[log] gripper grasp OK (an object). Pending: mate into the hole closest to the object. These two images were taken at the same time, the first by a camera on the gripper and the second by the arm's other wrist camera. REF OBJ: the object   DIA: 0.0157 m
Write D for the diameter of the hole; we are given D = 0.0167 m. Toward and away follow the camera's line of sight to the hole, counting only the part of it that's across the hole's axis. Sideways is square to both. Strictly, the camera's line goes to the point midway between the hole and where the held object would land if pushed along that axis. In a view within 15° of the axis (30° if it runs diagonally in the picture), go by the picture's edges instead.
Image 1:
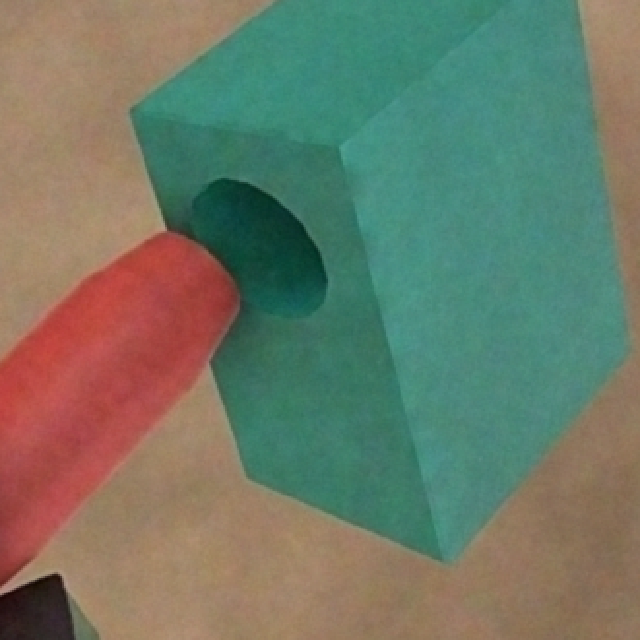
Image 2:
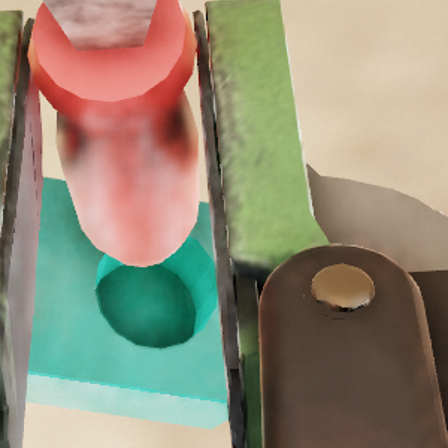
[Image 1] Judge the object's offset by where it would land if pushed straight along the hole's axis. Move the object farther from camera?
No
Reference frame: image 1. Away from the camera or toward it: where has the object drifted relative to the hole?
Away from it
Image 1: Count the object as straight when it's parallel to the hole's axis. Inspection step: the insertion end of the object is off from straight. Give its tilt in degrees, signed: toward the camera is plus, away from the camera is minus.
7°
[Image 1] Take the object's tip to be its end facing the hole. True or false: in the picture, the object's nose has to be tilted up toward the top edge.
False
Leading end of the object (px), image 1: [194, 273]
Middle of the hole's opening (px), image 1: [256, 250]
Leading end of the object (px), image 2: [141, 224]
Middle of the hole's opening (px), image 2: [157, 286]
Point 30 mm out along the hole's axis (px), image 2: [181, 237]
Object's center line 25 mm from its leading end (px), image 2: [131, 164]
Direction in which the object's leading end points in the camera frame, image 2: [0.03, 0.37, 0.93]
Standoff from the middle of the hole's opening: 2 mm
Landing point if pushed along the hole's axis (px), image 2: [140, 228]
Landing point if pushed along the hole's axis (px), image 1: [208, 262]
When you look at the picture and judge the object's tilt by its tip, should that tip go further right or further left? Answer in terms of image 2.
The tip should go further left.
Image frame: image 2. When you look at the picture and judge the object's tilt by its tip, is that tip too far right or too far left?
The tip is too far right.
